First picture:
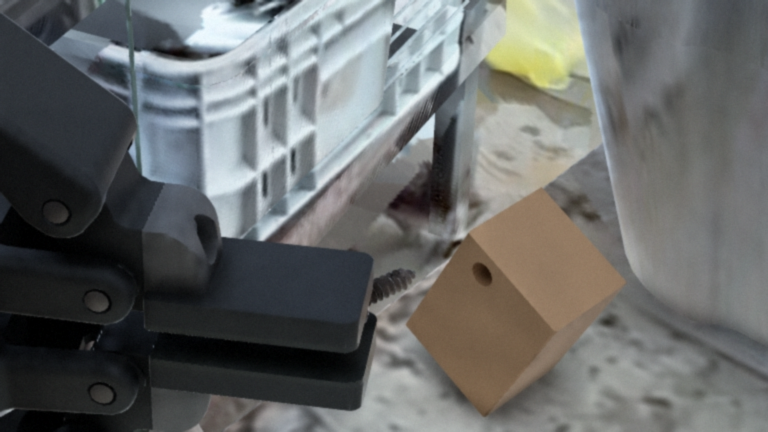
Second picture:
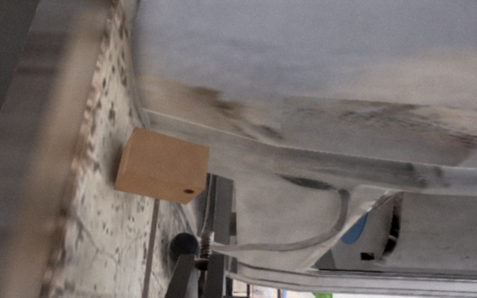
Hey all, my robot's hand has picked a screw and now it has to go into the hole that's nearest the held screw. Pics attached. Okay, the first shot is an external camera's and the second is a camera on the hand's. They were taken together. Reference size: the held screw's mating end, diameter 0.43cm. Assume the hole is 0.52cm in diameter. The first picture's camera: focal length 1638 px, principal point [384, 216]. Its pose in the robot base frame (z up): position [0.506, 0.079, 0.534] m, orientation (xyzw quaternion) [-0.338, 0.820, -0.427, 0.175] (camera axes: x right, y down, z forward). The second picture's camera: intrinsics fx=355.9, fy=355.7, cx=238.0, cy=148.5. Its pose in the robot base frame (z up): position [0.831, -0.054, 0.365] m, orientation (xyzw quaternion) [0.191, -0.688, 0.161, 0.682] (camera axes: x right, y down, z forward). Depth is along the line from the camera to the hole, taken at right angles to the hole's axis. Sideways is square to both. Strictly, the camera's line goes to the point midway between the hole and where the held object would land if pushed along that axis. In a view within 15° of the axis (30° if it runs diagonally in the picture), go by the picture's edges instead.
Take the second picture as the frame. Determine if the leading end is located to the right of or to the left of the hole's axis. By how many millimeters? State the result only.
9.7 mm right
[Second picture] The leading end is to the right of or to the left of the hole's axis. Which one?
right
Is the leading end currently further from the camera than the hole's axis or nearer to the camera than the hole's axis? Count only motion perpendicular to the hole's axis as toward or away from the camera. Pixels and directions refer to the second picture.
nearer
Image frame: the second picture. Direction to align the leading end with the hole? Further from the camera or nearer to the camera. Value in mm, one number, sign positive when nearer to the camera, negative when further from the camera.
-1.9
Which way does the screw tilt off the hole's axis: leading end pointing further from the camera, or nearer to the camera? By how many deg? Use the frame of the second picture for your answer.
8 deg further
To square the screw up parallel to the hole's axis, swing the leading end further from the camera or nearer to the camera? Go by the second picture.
nearer
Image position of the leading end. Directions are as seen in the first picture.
[414, 273]
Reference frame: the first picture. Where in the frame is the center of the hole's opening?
[482, 274]
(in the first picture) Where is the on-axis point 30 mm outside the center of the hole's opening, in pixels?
[374, 343]
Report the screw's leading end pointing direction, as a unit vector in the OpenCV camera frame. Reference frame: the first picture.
[0.79, -0.33, 0.51]
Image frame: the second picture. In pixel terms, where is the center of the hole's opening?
[188, 191]
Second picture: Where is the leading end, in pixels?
[206, 231]
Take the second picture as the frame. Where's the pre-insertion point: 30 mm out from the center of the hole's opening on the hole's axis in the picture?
[181, 256]
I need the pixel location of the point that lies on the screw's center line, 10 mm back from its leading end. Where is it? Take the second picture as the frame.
[204, 253]
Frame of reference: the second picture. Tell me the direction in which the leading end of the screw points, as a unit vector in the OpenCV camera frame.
[0.02, -0.80, 0.60]
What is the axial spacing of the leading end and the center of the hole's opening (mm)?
18.8
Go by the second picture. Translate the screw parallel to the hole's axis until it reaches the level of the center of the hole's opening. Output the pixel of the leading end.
[209, 191]
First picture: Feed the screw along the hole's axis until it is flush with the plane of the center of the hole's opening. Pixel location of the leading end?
[481, 232]
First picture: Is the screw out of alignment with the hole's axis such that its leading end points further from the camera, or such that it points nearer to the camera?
nearer
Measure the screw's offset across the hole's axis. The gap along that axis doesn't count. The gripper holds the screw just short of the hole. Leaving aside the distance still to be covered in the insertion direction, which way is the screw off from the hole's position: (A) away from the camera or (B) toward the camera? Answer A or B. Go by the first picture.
B
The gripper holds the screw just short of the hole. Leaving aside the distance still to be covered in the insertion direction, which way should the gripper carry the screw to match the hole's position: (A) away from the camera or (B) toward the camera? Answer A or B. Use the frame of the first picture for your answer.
A
